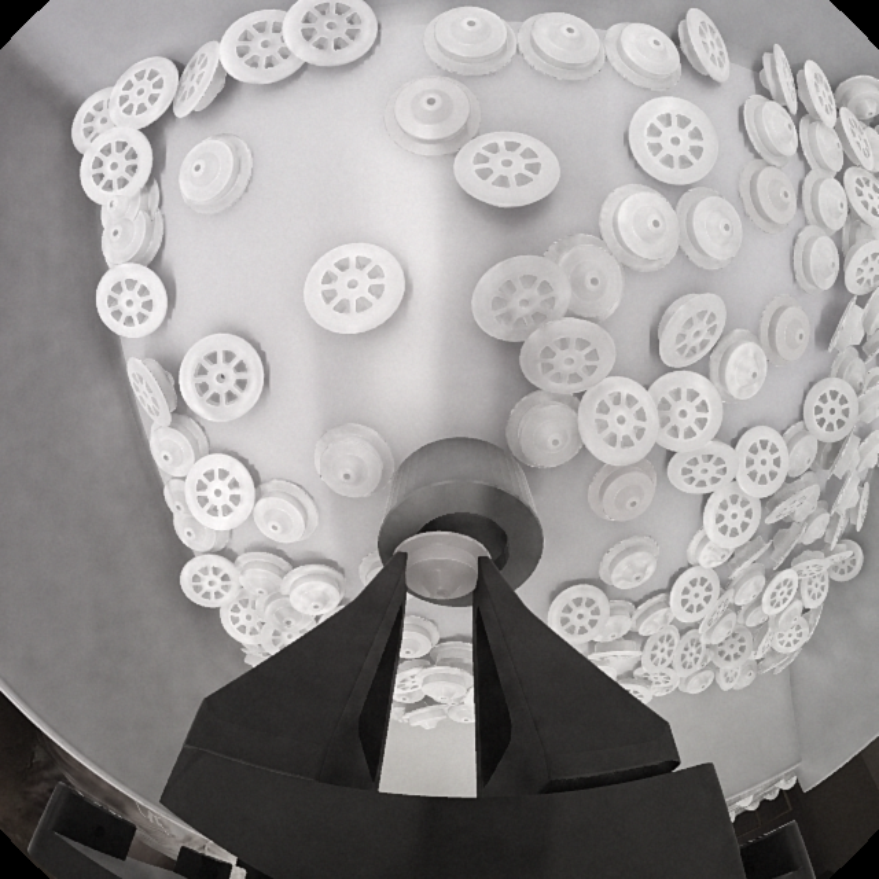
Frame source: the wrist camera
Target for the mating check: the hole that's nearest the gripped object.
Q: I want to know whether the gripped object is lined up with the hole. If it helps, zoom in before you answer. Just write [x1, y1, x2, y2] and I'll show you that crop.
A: [310, 430, 550, 670]
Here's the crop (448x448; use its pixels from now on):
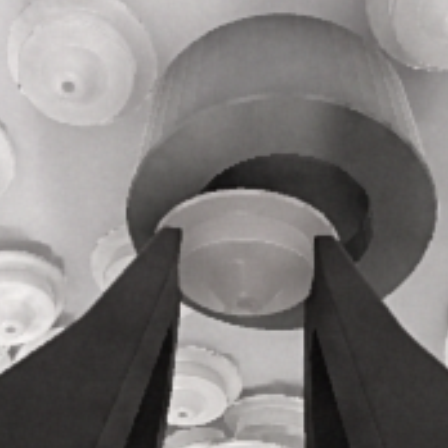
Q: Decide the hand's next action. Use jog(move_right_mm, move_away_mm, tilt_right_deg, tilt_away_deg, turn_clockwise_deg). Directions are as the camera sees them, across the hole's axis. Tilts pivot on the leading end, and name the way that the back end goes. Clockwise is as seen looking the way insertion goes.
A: jog(5.6, 0.5, 1, -12, 0)
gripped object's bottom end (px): (246,242)
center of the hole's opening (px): (282,228)
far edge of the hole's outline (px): (281,293)
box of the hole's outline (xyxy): [189, 154, 373, 292]
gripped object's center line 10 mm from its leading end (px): (244,296)
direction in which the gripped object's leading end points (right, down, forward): [0.04, -0.60, 0.80]
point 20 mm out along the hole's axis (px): (284,319)
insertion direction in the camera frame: [0.02, -0.41, 0.91]
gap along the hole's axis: 3.8 mm
